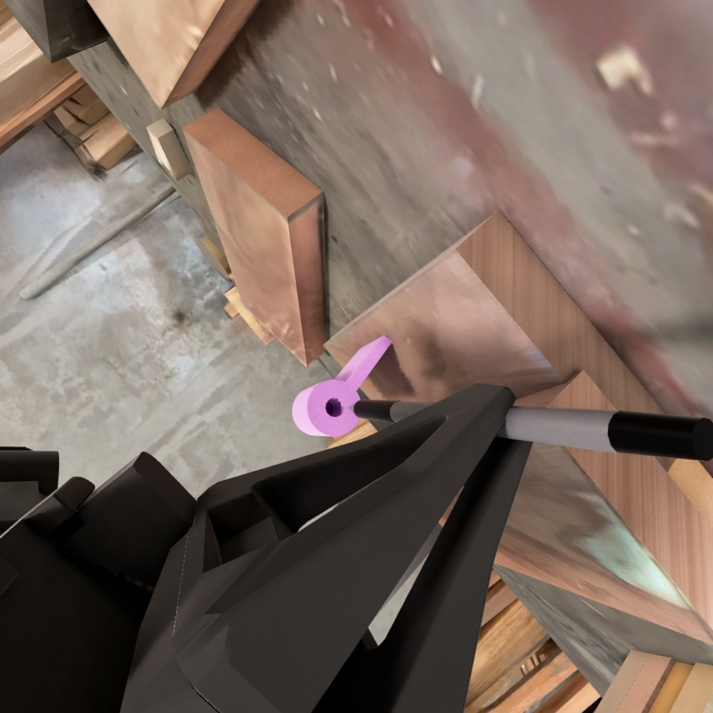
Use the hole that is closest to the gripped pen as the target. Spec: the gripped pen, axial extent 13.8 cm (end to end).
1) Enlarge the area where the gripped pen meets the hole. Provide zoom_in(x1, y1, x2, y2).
zoom_in(300, 360, 400, 460)
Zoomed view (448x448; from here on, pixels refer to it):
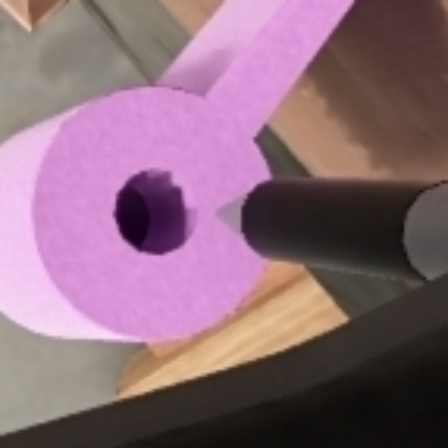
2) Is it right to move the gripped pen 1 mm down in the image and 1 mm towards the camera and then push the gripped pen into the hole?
No. That move goes the wrong way. Tilt the gripped pen's back end 6° up in the image and 5° towards the camera, pivoting on its leading end. Move the gripped pen 1 mm up in the image and 1 mm towards the camera. Then slide it straight in.
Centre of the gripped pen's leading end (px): x=219, y=213
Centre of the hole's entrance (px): x=156, y=211
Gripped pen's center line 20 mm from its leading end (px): x=307, y=221
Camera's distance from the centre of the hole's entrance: 21.2 cm
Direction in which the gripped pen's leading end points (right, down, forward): [-0.39, 0.07, 0.92]
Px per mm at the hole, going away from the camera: 9.3
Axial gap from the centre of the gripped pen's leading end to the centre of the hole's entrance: 19 mm
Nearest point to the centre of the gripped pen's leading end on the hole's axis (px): x=208, y=201
